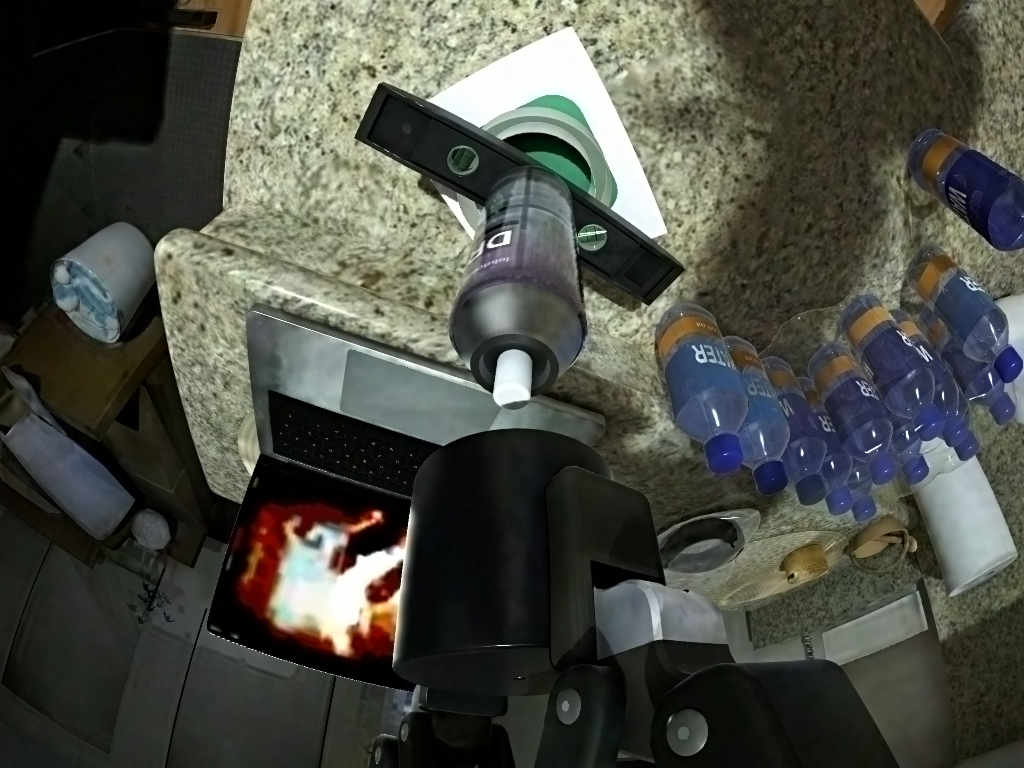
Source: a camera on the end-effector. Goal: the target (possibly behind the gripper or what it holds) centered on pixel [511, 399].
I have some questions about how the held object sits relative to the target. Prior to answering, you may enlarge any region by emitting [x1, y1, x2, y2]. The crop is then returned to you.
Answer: [320, 300, 690, 670]
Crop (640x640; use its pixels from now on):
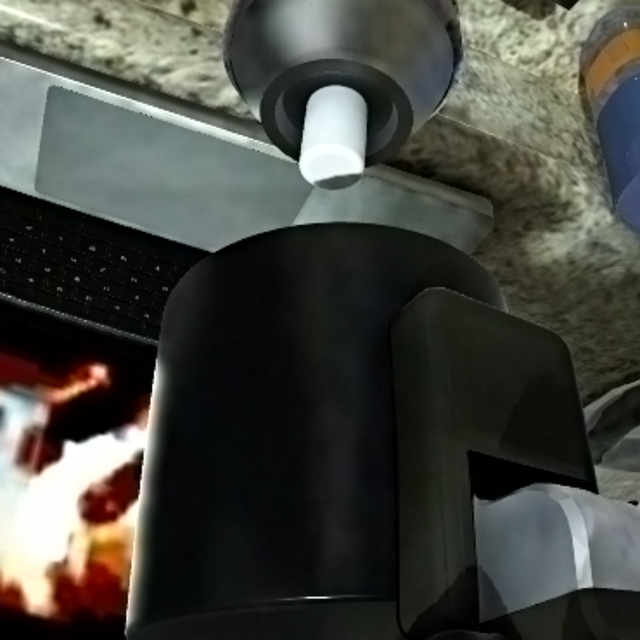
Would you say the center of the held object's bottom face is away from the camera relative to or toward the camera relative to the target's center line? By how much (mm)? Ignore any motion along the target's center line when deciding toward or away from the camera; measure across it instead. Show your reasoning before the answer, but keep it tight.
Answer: Leading end at x=335, y=339, target at x=331, y=172
Gap along the axis ≈ 36.5 mm
Pushed straight on, it lands at x=348, y=160
Its miss has a component of 12.8 px toward the camera
Scale that way ≈ 3.77 px/mm
Offset = 12.8 / 3.77 = 3.4 mm
Answer: 3.4 mm toward
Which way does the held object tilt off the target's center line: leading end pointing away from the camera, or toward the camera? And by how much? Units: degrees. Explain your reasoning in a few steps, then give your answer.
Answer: If it were straight, the held object would be seen about 60° from end-on
It's seen about 55° from end-on
Its tail end leans 60 - 55 = 5° toward the camera, so its leading end points away from the camera
Answer: 5 deg away
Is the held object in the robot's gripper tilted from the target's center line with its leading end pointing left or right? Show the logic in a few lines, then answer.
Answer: Leading end at x=335, y=339
30 mm back along its center line: x=342, y=528
If it were straight, that would be at x=320, y=534
The difference has a component of 21.0 px right
At about 7.84 px/mm, that's 21.0 / 7.84 = 2.7 mm
Its tail end leans asin(2.7 / 30) = 5° that way, so its leading end points left
Answer: Left
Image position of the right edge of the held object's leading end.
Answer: x=503, y=338
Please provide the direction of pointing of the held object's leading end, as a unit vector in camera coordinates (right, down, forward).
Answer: [-0.03, -0.65, 0.76]
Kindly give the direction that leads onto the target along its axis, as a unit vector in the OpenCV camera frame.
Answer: [0.07, -0.71, 0.70]
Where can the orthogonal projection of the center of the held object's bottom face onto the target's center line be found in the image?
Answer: x=314, y=348
